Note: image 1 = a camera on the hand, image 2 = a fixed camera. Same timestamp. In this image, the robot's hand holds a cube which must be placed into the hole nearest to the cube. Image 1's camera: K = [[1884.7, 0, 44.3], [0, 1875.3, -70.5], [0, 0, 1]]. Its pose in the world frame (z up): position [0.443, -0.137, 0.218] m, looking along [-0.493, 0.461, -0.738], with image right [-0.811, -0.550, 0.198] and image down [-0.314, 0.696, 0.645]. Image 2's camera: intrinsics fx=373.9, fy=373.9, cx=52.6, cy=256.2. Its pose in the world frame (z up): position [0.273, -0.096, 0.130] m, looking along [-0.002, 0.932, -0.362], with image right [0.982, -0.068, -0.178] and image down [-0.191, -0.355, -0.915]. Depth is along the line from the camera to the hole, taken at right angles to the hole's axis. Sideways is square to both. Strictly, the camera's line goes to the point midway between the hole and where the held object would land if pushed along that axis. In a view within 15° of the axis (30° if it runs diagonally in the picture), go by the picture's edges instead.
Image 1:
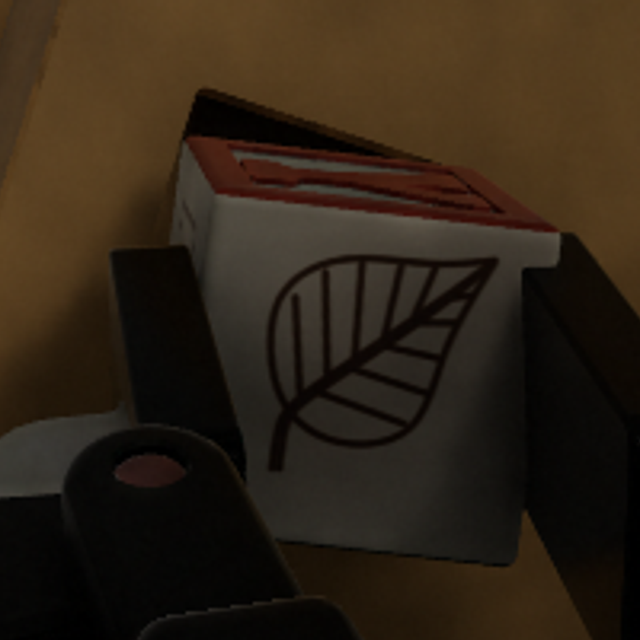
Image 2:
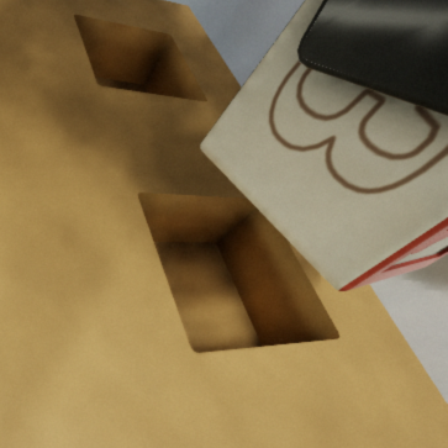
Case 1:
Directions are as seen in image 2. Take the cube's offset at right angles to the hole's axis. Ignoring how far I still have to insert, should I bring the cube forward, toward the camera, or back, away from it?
I should bring it forward.
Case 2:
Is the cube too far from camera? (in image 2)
Yes
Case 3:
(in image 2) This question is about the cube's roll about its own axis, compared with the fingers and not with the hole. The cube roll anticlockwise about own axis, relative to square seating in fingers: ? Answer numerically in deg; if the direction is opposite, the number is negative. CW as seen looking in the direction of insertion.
-9
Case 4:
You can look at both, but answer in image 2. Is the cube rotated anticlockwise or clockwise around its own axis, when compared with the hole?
Anticlockwise
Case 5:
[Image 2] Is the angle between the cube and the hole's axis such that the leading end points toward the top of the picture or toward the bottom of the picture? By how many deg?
Down, 5°
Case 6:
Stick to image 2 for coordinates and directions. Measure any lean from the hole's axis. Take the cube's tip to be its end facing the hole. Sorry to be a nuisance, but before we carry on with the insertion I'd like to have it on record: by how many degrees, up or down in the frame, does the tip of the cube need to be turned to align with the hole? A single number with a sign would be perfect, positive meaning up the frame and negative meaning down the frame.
+5°
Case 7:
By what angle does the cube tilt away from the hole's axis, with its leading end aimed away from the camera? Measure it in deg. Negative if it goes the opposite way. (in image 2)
-10
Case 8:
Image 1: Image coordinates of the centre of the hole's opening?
(294, 274)
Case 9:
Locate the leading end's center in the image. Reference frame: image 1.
(311, 296)
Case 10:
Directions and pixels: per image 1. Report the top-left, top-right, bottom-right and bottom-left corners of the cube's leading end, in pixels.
(181, 132), (479, 167), (440, 458), (145, 424)
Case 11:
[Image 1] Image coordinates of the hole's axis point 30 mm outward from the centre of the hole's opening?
(392, 313)
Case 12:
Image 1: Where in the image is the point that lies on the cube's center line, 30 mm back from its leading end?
(367, 382)
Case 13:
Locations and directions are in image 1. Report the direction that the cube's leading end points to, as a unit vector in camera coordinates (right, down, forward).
[-0.02, -0.05, 1.00]
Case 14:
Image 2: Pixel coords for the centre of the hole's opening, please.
(234, 262)
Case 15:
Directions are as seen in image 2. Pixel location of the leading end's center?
(308, 208)
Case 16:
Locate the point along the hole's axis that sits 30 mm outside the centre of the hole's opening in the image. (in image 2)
(387, 144)
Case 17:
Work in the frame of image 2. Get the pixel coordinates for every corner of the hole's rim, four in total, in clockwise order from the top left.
(135, 192), (263, 199), (342, 338), (192, 353)
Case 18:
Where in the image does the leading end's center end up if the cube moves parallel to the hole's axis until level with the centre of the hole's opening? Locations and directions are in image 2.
(244, 257)
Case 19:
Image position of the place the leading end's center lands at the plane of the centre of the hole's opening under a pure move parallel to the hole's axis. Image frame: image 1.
(266, 277)
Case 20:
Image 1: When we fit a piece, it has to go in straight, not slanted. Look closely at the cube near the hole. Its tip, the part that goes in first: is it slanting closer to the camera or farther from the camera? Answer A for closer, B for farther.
B
